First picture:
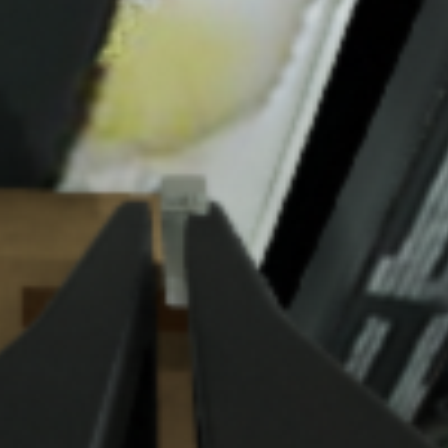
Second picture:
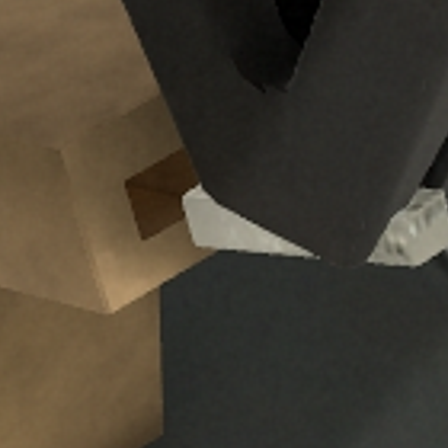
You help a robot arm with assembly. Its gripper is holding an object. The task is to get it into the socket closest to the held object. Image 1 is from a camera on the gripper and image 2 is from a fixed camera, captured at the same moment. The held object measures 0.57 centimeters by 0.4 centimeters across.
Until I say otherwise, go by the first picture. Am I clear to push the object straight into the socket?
No. Swing the object's back end 8.9 degrees to the right, pivoting on its leading end. Then push it straight in.
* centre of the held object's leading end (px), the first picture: (192, 289)
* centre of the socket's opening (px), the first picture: (187, 311)
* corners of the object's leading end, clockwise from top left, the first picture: (165, 274), (218, 272), (219, 305), (166, 307)
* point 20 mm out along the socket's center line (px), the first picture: (211, 227)
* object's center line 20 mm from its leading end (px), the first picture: (185, 199)
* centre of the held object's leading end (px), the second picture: (209, 205)
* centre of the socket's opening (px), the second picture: (167, 192)
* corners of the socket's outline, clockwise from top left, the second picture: (123, 181), (192, 142), (210, 202), (142, 242)
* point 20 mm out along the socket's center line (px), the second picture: (338, 231)
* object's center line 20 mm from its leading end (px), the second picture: (415, 228)
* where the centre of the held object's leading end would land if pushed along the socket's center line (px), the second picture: (169, 196)
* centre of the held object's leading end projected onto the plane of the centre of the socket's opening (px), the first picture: (187, 309)
